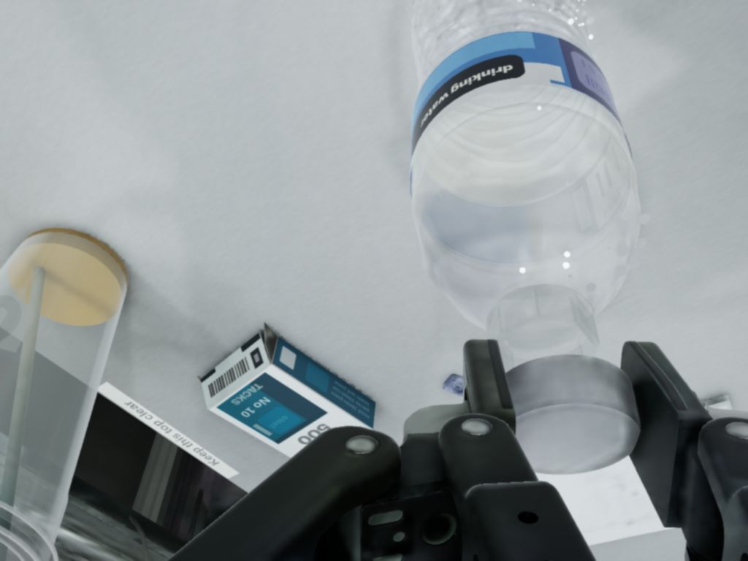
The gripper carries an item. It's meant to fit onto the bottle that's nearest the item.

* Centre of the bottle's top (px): (544, 351)
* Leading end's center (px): (560, 392)
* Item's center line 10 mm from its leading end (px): (565, 434)
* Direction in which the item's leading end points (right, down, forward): [0.04, -0.75, 0.65]
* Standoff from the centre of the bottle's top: 11.6 mm
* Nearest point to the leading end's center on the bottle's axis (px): (550, 391)
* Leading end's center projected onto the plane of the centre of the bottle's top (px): (553, 352)
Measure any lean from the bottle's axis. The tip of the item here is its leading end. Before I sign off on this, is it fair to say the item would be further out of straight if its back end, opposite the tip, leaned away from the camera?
Yes
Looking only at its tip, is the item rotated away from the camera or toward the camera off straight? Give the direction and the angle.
Toward the camera, 6.8°
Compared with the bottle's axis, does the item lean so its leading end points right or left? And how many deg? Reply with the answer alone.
0.8 degrees right
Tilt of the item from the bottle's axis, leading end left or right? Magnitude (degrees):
0.8 degrees right
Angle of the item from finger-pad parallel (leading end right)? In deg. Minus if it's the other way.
-0.1
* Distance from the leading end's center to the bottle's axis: 2.1 mm
